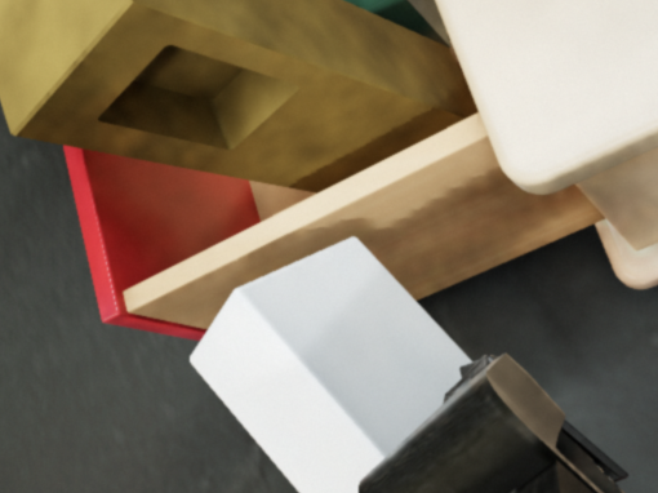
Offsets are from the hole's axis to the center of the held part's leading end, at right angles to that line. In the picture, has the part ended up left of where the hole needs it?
Yes
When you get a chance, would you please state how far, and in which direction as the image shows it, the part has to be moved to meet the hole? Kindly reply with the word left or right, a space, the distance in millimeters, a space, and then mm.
right 1.5 mm
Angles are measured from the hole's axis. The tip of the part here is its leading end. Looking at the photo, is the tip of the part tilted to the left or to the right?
To the left.
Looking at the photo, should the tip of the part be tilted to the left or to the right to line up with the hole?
To the right.
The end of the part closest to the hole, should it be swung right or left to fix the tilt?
It should be swung right.
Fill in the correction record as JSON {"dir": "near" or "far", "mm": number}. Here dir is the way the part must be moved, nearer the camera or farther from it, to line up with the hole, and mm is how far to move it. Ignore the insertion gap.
{"dir": "far", "mm": 3.4}
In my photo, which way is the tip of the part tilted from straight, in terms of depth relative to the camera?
Toward the camera
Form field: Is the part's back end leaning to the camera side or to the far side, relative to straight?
The back end leans 5° to the far side.
